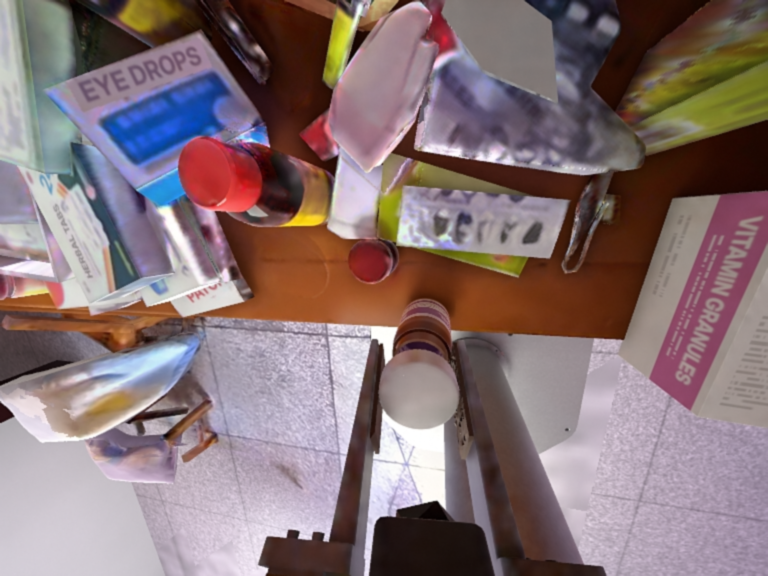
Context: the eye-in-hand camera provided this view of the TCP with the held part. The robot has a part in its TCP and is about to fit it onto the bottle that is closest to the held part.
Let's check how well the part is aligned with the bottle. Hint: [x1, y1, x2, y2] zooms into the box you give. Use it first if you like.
[340, 310, 480, 450]
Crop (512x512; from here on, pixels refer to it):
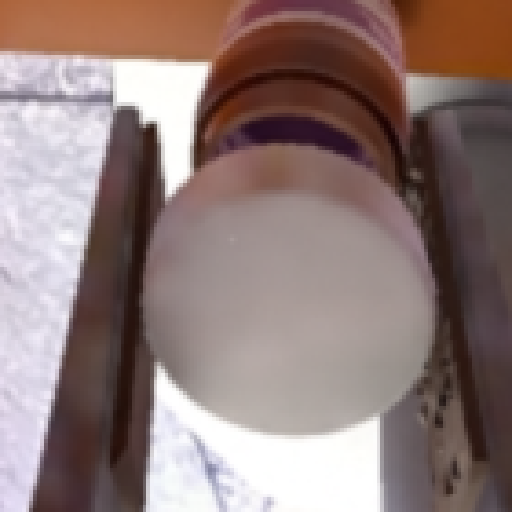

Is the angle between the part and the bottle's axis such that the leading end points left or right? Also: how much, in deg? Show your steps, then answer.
Leading end at (285,267)
10 mm back along its center line: (287,316)
If it were straight, that would be at (278,316)
The difference has a component of 8.6 px right
At about 8.2 px/mm, that's 8.6 / 8.2 = 1.0 mm
Its tail end leans asin(1.0 / 10) = 6° that way, so its leading end points left
=> left, 6°
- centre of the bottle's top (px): (292,199)
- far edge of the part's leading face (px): (270,382)
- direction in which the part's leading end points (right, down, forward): [0.09, -0.25, 0.96]
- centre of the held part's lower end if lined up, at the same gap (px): (283,269)
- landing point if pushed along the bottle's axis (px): (293,197)
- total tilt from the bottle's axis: 6°
